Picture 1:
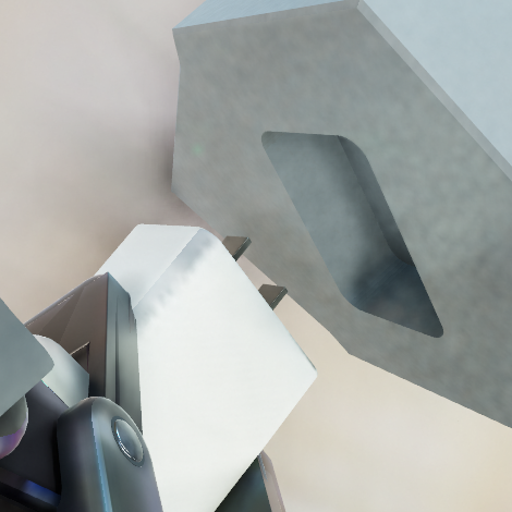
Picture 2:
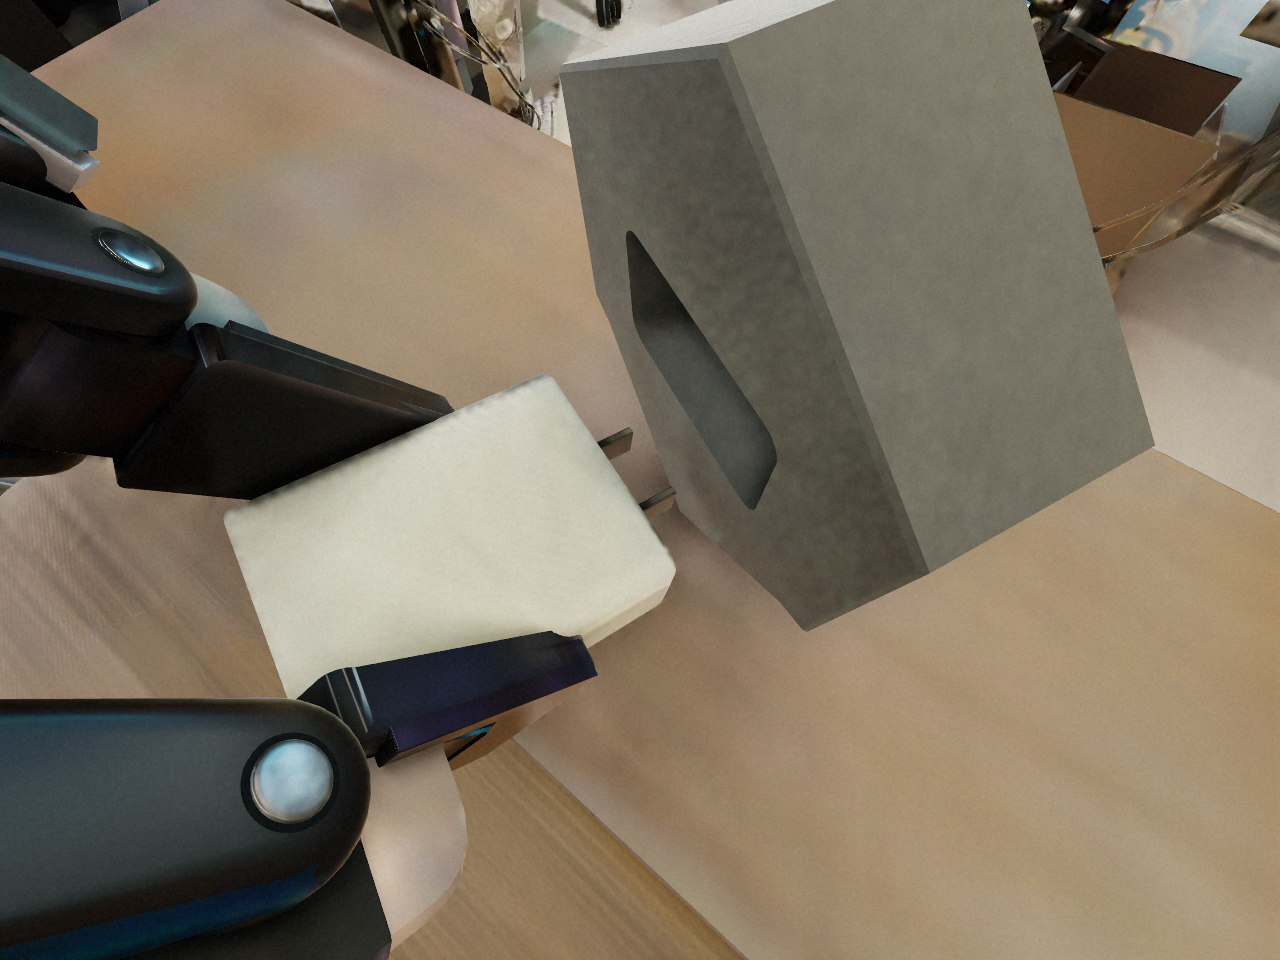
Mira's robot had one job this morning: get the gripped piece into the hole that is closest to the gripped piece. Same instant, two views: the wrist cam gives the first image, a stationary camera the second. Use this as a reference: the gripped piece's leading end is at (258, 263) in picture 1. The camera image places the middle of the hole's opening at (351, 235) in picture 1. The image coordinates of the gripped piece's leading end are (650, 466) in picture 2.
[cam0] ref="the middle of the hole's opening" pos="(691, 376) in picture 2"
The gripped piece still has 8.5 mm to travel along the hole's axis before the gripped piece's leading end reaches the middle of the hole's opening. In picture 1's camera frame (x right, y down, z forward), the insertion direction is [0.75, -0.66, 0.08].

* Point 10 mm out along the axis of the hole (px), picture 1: (305, 277)
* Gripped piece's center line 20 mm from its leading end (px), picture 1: (190, 347)
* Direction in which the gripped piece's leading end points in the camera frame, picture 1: [0.62, -0.76, 0.18]
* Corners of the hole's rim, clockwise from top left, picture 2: (624, 218), (782, 450), (751, 517), (633, 328)
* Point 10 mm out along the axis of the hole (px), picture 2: (628, 405)
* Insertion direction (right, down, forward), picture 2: [0.89, -0.44, 0.13]
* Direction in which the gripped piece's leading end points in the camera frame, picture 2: [0.84, -0.45, 0.31]
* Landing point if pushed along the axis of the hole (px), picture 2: (695, 444)
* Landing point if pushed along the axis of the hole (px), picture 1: (292, 232)
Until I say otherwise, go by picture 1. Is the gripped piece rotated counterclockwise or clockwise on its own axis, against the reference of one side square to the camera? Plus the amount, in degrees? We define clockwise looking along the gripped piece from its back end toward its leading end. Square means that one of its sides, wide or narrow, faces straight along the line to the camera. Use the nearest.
34.8° clockwise
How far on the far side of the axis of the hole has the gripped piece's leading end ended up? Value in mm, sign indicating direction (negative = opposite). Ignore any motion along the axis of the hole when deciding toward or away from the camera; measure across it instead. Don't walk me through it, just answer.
16
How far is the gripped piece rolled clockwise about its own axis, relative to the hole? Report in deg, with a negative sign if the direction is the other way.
-0.7
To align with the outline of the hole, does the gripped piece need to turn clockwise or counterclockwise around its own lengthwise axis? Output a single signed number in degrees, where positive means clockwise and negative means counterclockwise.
0.7
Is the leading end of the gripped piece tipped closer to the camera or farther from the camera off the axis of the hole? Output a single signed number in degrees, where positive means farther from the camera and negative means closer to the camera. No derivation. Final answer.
5.1
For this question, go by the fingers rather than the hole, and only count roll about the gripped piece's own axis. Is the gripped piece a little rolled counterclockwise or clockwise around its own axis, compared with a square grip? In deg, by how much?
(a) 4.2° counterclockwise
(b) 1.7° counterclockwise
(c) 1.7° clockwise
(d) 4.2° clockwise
c
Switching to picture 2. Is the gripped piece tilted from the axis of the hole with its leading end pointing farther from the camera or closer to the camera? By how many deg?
10.6° farther
